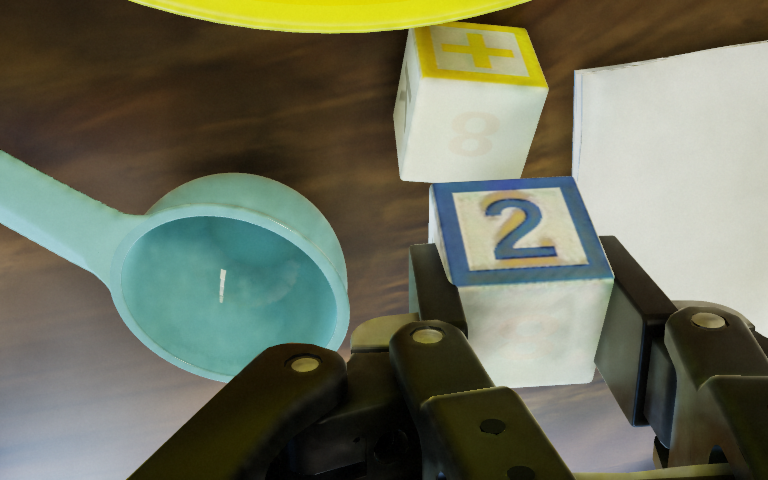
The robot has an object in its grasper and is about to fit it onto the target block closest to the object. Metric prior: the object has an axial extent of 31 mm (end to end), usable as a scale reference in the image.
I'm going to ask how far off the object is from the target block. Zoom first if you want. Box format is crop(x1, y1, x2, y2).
crop(270, 0, 660, 390)
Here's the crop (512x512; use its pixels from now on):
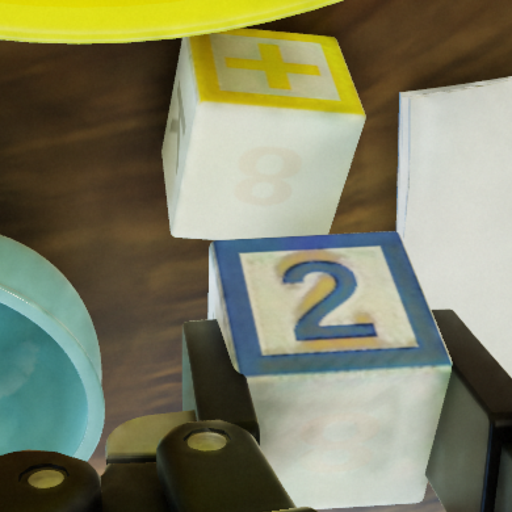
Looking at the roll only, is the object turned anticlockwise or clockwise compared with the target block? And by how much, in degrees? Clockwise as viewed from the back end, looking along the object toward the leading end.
9.1° anticlockwise
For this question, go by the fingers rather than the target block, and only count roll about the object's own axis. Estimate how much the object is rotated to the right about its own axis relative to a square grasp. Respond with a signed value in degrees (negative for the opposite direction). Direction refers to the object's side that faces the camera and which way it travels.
-1.0
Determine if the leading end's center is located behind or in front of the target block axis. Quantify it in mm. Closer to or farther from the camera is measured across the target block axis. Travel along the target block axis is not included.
7.0 mm behind
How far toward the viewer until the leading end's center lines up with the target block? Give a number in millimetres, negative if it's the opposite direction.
7.0
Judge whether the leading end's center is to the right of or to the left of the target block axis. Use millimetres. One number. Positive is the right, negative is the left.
0.5
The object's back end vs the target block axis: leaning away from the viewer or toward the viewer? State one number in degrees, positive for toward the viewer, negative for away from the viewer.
0.3
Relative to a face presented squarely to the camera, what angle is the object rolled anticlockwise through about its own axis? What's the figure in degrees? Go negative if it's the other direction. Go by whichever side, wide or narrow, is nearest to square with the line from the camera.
-14.4
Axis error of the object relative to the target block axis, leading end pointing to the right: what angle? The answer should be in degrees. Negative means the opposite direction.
-0.5
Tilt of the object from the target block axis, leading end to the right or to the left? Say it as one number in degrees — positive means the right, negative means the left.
-0.5
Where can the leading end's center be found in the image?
x=298, y=304
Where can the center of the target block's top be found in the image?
x=265, y=180
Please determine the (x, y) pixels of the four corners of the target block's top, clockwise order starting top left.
x=196, y=100, x=369, y=115, x=326, y=250, x=169, y=239
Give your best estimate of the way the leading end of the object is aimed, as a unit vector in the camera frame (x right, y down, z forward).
[-0.07, -0.67, 0.74]
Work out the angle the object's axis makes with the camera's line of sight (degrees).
43.3
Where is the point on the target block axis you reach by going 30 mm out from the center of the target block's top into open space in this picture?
x=292, y=292
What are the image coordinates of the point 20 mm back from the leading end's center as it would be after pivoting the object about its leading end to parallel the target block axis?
x=319, y=393
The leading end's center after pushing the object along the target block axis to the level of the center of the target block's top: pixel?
x=275, y=209
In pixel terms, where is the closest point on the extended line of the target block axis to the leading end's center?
x=287, y=274
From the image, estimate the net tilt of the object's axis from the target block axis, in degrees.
0.6
